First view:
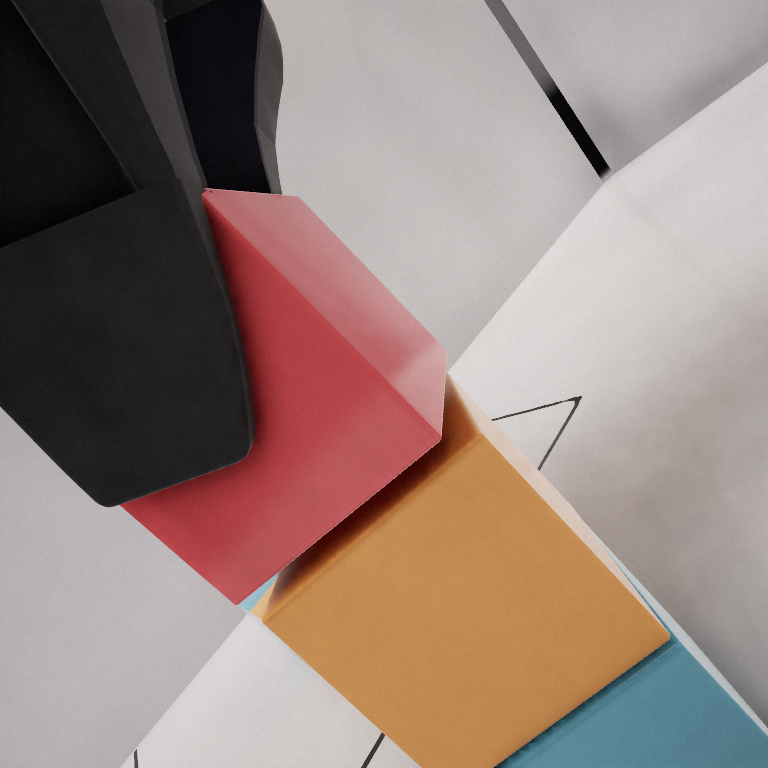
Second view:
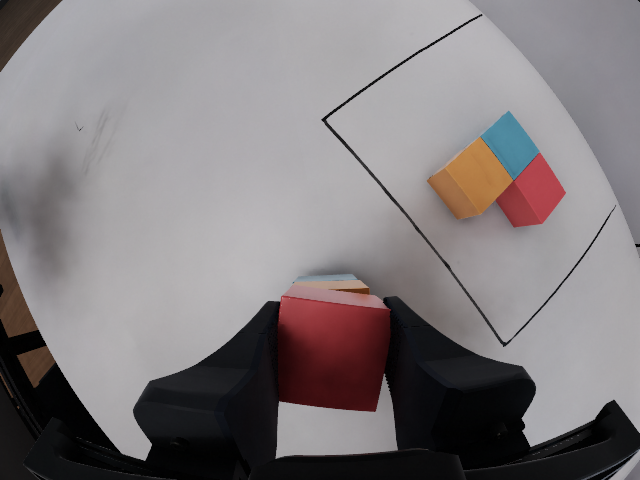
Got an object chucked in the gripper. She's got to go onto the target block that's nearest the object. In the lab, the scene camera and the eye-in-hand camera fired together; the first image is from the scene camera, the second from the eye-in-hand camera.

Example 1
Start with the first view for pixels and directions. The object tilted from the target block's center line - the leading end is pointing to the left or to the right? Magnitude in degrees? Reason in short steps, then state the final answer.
Leading end at (357, 462)
20 mm back along its center line: (270, 377)
If it were straight, that would be at (271, 376)
The difference has a component of 2.0 px to the left
At about 6.28 px/mm, that's 2.0 / 6.28 = 0.3 mm
Its rear end leans asin(0.3 / 20) = 1° that way, so its leading end points to the right
So: right, 1°
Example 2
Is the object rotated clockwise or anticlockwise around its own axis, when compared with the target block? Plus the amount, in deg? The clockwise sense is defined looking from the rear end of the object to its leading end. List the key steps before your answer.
Across its leading end, its midline runs from (280, 528) to (447, 385)
Matched to the target block, that would run from (275, 538) to (446, 380)
So it's rolled about 10° clockwise
So: clockwise, 10°
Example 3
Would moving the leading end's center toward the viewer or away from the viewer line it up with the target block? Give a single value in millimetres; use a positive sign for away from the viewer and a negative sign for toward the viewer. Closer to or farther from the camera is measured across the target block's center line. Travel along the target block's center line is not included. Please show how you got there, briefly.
The first view: leading end at (357, 462), target block at (369, 473)
The second view: leading end at (328, 331), target block at (329, 329)
Let g be the gap along the axis, d the offset away from the first view's camera, and s the offset to the right in the first view
s ≈ -0.1 mm
In the first view it looks 2.8 mm out along the axis: 0.97 g + 0.25 d = 2.8
In the second view it looks -0.2 mm across the axis (right is positive): 0.96 d + 0.27 s = -0.2
Solving: g = 2.9 mm, d = -0.2 mm
So: 0.2
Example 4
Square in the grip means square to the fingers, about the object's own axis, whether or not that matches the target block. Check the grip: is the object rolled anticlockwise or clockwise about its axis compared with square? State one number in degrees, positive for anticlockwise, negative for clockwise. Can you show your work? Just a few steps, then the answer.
Across its leading end, its midline runs from (280, 528) to (447, 385)
Square in the fingers, that would run from (275, 537) to (446, 380)
So it's rolled about 9° clockwise
So: -9
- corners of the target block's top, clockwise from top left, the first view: (304, 497), (446, 370), (481, 431), (256, 625)
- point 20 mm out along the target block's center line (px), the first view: (284, 388)
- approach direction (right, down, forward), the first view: [0.68, 0.72, 0.15]
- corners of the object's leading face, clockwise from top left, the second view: (292, 284), (376, 295), (363, 374), (282, 363)
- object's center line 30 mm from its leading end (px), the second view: (330, 350)
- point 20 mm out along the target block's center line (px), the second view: (329, 342)
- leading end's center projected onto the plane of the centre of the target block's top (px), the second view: (328, 329)
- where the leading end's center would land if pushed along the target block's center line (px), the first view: (369, 474)
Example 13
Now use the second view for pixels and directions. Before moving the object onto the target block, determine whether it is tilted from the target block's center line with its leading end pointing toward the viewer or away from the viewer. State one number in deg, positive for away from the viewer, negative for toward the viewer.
1
